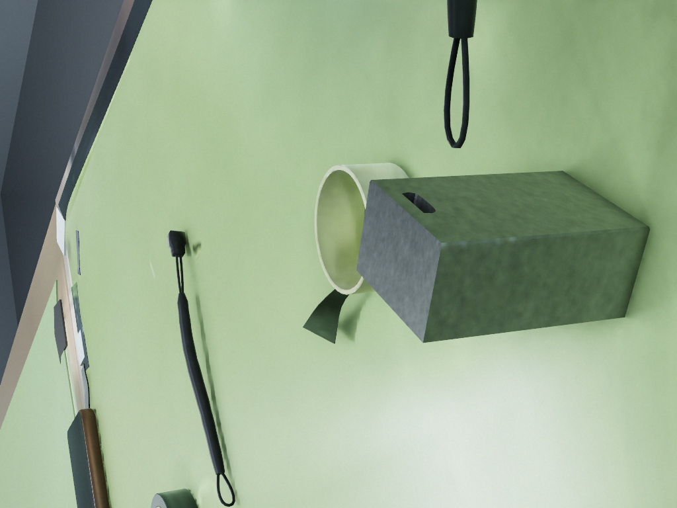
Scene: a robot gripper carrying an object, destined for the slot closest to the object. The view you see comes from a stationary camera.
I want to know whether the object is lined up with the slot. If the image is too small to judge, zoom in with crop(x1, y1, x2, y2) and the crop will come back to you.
crop(270, 0, 580, 310)
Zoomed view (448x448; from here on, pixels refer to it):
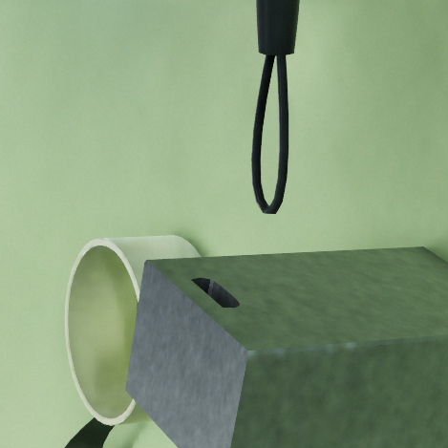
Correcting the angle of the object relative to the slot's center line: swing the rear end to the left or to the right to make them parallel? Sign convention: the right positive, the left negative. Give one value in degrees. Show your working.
Leading end at x=266, y=214
20 mm back along its center line: x=277, y=85
If it were straight, that would be at x=291, y=85
The difference has a component of 13.8 px to the left
At about 6.91 px/mm, that's 13.8 / 6.91 = 2.0 mm
Its rear end leans asin(2.0 / 20) = 6° that way, so its leading end points to the right
Final answer: 6
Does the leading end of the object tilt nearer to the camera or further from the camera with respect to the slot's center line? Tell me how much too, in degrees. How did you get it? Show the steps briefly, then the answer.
If it were straight, the object would be seen about 71° from end-on
It's seen about 69° from end-on
Its rear end leans 71 - 69 = 2° nearer to the camera, so its leading end points further from the camera
Final answer: 2 degrees further
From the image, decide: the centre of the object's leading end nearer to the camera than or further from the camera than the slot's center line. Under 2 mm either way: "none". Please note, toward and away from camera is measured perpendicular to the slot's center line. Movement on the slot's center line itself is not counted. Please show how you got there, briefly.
Leading end at x=266, y=214, slot at x=217, y=292
Gap along the axis ≈ 12.8 mm
Pushed straight in, it lands at x=252, y=291
Its miss has a component of 6.9 px further from the camera
Scale that way ≈ 2.41 px/mm
Offset = 6.9 / 2.41 = 2.9 mm
Final answer: Further
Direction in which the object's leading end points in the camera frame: [-0.02, 0.89, 0.46]
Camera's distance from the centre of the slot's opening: 22.4 cm
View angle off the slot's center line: 68 degrees
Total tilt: 6 degrees
